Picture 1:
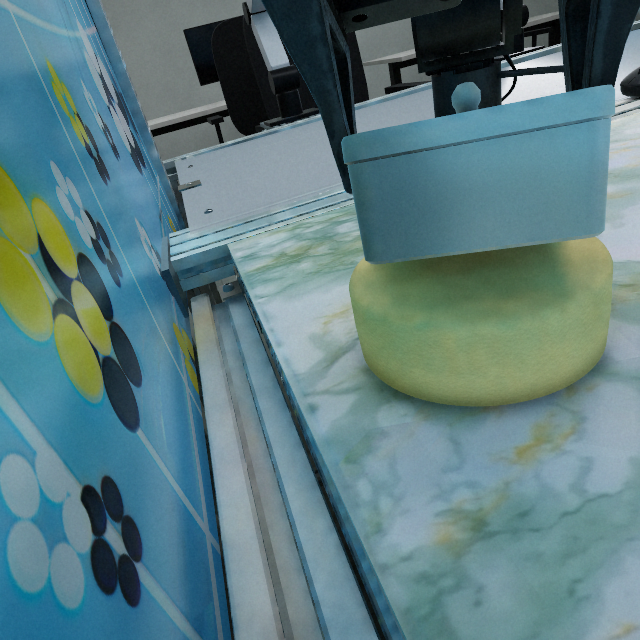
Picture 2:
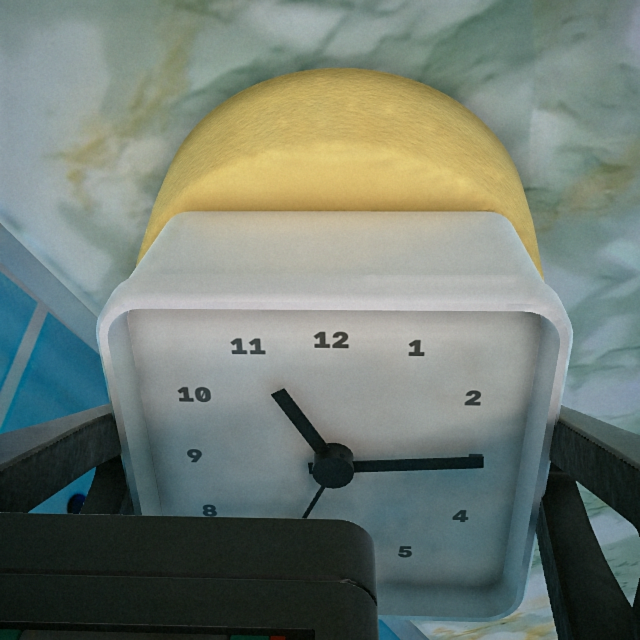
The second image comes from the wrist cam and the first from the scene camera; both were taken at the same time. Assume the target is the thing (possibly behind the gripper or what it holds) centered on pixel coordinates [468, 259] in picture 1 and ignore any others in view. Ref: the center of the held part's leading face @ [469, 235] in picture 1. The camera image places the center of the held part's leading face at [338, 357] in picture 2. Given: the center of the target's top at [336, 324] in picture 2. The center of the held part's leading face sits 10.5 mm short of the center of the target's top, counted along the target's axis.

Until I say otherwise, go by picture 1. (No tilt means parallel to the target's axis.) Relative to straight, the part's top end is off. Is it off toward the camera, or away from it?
away
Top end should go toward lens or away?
toward
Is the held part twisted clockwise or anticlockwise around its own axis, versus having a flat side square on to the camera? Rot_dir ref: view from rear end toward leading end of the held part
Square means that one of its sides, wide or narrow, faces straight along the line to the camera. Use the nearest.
Anticlockwise
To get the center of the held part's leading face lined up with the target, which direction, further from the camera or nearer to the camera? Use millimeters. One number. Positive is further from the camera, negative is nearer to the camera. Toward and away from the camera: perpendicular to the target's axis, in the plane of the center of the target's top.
+0.8
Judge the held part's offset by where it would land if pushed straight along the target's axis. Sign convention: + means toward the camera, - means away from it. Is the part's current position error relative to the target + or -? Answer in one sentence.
The error is +.
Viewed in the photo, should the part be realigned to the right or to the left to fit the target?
Left
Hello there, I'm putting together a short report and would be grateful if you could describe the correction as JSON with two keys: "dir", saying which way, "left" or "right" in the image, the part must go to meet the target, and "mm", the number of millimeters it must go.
{"dir": "left", "mm": 0.9}
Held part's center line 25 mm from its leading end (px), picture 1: [464, 171]
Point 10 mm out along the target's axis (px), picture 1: [467, 236]
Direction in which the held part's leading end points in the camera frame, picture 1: [0.16, 0.95, 0.28]
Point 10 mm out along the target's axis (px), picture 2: [334, 353]
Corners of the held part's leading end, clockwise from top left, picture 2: [160, 208], [518, 209], [484, 479], [197, 474]
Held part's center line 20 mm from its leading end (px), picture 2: [336, 409]
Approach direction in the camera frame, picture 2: [0.06, -0.70, 0.71]
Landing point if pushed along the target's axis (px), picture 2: [340, 326]
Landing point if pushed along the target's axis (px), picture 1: [471, 259]
